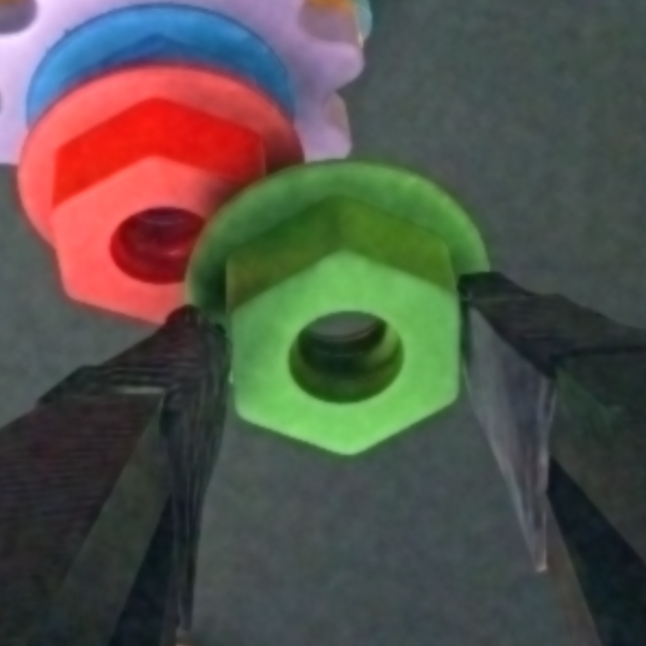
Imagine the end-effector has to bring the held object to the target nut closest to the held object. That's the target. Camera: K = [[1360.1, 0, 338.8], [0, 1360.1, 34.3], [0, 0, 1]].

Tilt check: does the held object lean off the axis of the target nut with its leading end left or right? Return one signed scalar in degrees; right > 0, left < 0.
1
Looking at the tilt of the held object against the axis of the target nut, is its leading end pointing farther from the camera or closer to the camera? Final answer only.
farther
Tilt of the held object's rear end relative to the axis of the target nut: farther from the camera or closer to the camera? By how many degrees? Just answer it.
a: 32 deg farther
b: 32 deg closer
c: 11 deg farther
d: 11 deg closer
d
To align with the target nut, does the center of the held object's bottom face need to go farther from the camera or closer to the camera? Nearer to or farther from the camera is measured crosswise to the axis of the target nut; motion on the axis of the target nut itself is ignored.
closer
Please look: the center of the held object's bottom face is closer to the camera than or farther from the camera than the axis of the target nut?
farther
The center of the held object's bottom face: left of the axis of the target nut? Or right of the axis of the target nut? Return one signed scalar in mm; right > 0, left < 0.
19
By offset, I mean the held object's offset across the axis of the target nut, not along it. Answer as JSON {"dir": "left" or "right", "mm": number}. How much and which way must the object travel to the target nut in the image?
{"dir": "left", "mm": 19}
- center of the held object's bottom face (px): (337, 284)
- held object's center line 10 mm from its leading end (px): (344, 340)
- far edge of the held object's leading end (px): (340, 402)
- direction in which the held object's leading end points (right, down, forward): [-0.08, -0.44, 0.90]
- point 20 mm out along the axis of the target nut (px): (164, 389)
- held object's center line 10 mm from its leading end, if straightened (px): (346, 353)
